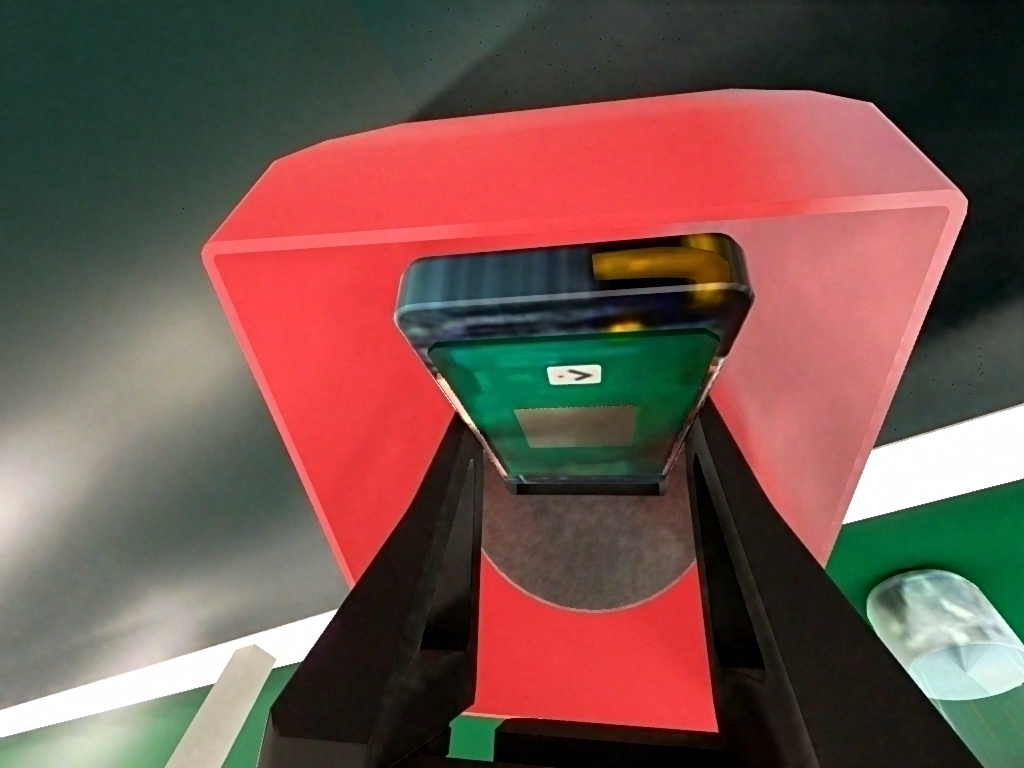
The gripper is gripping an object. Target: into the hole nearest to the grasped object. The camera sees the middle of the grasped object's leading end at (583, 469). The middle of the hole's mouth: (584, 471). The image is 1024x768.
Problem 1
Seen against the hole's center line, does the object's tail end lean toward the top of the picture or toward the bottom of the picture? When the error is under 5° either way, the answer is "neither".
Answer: neither
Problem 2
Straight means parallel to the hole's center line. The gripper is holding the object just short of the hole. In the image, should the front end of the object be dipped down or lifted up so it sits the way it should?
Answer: up
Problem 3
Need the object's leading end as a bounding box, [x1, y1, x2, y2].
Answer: [512, 454, 658, 484]
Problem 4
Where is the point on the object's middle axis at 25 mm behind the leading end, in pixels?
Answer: (580, 447)
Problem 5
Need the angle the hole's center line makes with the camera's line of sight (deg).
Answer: 12
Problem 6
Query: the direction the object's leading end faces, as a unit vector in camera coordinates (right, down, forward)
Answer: [0.16, 0.43, 0.89]
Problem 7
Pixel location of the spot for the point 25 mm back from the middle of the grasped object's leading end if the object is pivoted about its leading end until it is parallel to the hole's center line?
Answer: (581, 451)
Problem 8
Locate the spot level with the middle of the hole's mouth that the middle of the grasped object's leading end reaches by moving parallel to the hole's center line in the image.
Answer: (583, 472)
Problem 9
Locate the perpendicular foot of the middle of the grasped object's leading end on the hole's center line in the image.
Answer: (584, 467)
